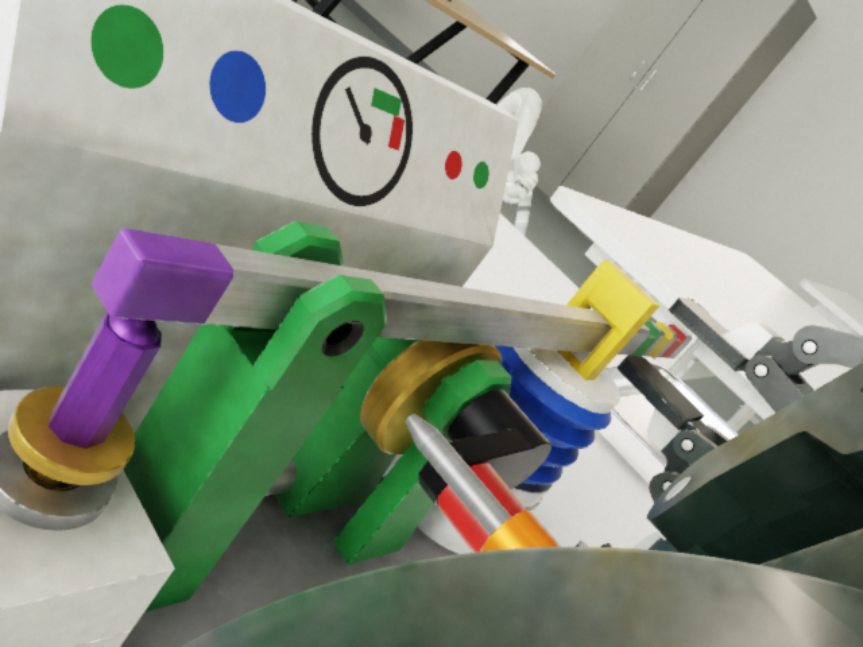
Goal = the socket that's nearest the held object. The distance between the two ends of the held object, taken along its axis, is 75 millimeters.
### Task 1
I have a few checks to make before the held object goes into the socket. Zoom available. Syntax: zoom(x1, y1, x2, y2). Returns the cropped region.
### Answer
zoom(240, 240, 500, 500)
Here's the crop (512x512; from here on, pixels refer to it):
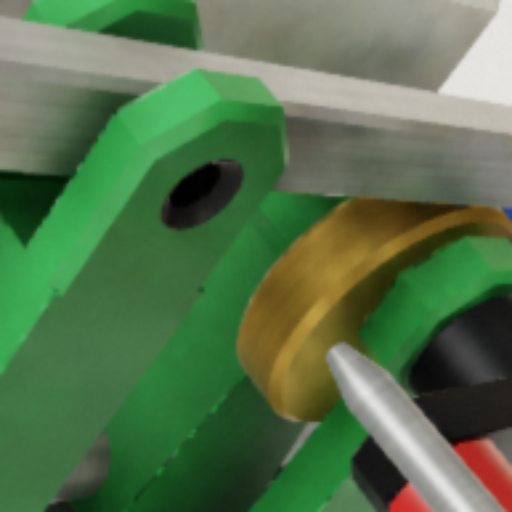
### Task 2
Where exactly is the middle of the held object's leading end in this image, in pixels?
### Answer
(335, 351)
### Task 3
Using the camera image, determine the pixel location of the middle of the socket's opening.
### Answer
(202, 194)
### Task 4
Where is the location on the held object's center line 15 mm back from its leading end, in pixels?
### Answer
(415, 447)
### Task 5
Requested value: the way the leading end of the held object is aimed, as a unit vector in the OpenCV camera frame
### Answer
[-0.60, -0.66, 0.45]
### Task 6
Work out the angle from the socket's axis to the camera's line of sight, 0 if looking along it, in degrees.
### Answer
59
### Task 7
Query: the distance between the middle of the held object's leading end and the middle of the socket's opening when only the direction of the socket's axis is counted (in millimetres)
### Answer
16.4
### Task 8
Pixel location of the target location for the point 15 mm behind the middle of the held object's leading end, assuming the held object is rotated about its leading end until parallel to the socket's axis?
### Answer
(411, 449)
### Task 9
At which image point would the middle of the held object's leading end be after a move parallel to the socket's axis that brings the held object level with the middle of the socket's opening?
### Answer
(259, 251)
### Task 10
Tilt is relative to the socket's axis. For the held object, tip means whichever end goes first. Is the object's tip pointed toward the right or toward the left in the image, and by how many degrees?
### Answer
Toward the left, 2°
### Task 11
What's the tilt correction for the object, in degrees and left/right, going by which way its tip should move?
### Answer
2° right
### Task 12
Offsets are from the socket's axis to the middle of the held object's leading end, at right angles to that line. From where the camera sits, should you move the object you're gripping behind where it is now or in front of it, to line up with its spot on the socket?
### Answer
In front
